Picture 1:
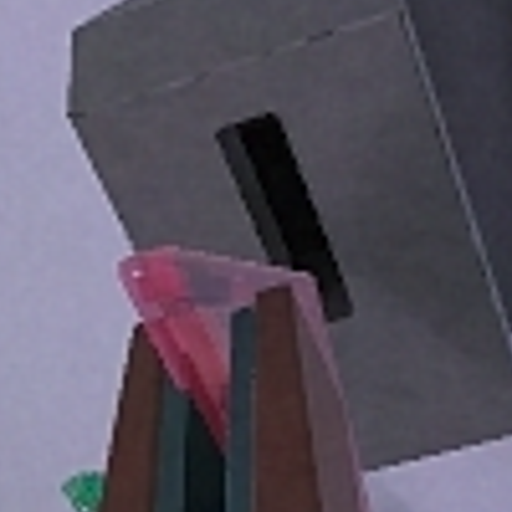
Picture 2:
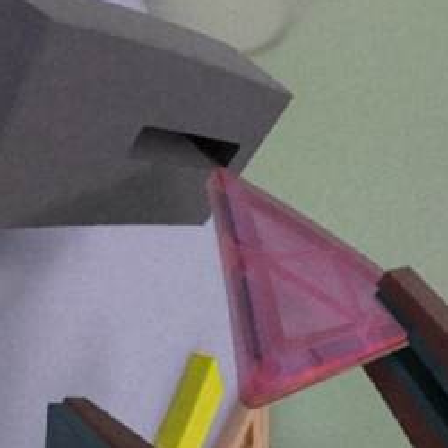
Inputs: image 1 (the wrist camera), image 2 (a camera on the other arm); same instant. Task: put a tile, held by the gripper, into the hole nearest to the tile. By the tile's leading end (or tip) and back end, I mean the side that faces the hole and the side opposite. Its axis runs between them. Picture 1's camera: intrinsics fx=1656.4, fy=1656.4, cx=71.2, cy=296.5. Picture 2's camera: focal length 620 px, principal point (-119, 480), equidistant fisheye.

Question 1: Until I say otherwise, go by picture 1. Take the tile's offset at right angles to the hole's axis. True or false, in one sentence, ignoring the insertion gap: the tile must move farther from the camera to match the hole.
False, it must not move farther from the camera.
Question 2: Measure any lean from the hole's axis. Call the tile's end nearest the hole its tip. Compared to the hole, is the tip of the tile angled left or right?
Right.
